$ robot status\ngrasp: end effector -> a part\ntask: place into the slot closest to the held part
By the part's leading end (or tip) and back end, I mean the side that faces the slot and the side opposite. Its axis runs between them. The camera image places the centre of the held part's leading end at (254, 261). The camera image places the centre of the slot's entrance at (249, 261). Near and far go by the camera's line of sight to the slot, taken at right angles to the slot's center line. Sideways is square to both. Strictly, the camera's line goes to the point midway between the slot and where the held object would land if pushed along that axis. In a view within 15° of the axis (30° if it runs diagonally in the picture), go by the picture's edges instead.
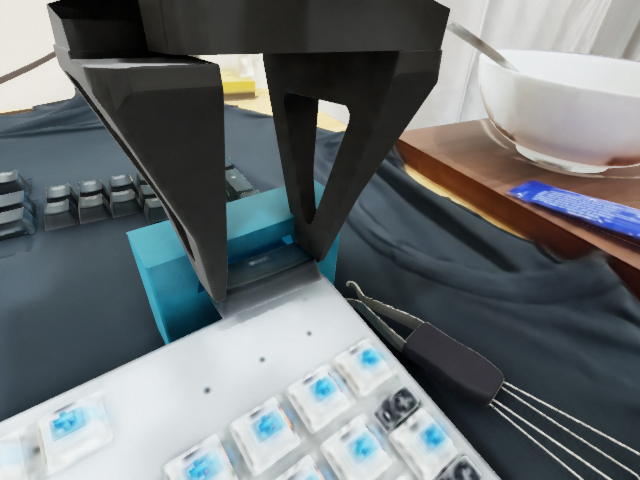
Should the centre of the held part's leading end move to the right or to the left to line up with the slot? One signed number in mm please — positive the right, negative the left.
-1
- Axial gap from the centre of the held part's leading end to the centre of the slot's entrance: 1 mm
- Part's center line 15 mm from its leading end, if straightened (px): (274, 283)
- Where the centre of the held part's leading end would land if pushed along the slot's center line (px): (253, 260)
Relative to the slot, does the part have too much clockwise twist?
Yes.
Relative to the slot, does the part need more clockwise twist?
No.
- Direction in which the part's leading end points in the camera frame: [-0.59, -0.49, 0.64]
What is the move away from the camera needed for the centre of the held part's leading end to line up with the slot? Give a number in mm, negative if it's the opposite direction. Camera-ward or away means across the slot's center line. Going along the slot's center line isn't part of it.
-1
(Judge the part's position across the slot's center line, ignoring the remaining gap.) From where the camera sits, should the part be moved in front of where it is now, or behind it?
in front
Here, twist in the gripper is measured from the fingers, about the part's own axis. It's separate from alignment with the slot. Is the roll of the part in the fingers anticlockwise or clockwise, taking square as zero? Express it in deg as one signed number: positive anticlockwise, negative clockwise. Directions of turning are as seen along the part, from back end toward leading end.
-1.2
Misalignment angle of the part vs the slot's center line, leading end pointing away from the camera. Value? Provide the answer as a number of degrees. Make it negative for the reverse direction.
1.4
